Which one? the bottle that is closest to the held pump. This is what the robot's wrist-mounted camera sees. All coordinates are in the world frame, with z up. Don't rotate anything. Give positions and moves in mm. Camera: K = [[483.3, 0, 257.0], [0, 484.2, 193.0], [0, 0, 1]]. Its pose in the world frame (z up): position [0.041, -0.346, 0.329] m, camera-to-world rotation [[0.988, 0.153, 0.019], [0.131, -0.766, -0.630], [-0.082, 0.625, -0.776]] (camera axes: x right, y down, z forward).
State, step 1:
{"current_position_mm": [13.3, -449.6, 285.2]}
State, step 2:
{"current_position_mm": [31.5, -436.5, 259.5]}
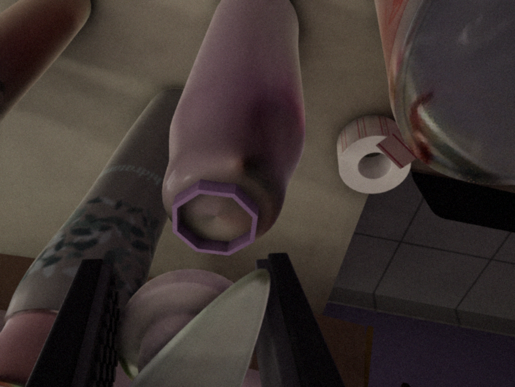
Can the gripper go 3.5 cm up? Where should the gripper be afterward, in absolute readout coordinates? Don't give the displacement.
[31.5, -436.5, 294.5]
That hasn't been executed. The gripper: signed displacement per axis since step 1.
[18.2, 13.1, -25.7]
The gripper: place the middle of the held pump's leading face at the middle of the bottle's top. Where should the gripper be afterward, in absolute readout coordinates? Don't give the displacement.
[31.7, -436.7, 224.0]
